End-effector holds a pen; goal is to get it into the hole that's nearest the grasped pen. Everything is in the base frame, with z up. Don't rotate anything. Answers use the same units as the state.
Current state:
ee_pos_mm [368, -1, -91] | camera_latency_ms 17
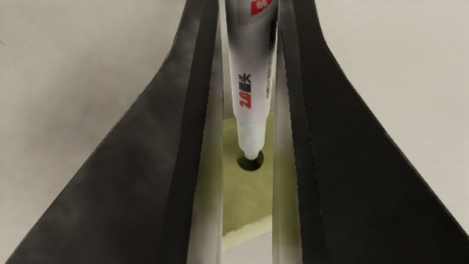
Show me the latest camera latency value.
17 ms

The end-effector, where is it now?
[368, -1, -91]

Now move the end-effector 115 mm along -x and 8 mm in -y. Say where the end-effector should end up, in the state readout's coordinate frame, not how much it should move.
[253, -9, -91]
